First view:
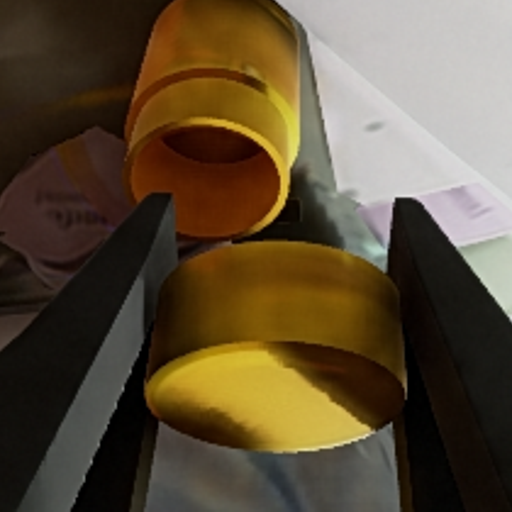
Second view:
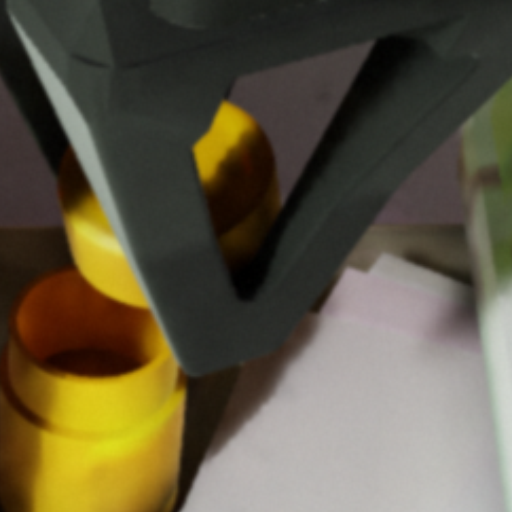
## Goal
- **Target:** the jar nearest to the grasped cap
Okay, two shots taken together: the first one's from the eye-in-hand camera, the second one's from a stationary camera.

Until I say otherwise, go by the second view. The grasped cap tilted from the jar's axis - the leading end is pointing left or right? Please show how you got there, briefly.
Leading end at (176, 226)
10 mm back along its center line: (166, 174)
If it were straight, that would be at (180, 169)
The difference has a component of 14.2 px left
At about 7.73 px/mm, that's 14.2 / 7.73 = 1.8 mm
Its back end leans asin(1.8 / 10) = 10° that way, so its leading end points right
So: right
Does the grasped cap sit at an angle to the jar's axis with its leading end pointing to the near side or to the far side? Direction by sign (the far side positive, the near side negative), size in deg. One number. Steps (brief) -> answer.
Leading end at (176, 226)
10 mm back along its center line: (166, 174)
If it were straight, that would be at (180, 169)
The difference has a component of 4.8 px to the near side
At about 5.15 px/mm, that's 4.8 / 5.15 = 0.9 mm
Its back end leans asin(0.9 / 10) = 5° that way, so its leading end points to the far side
So: 5
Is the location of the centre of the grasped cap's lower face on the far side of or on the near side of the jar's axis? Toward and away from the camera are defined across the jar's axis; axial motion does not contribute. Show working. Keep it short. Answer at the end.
The second view: leading end at (176, 226), jar at (95, 321)
The first view: leading end at (279, 306), jar at (206, 183)
Let g be the gap along the axis, d the offset away from the second view's camera, and s the offset to the right in the second view
s ≈ 10.2 mm
In the second view it looks 13.1 mm out along the axis: 0.71 g + 0.71 d - 0.01 s = 13.1
In the first view it looks 13.0 mm out along the axis: 0.69 g - 0.26 d - 0.68 s = 13.0
Solving: g = 26.1 mm, d = -7.5 mm
So: near side
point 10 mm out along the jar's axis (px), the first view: (198, 234)
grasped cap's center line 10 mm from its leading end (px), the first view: (276, 394)
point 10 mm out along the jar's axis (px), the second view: (97, 271)
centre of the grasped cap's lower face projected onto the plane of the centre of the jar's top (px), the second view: (165, 363)
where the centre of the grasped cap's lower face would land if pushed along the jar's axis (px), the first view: (284, 157)
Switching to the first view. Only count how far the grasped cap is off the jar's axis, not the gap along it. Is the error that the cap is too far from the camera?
No
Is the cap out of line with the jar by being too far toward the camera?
Yes
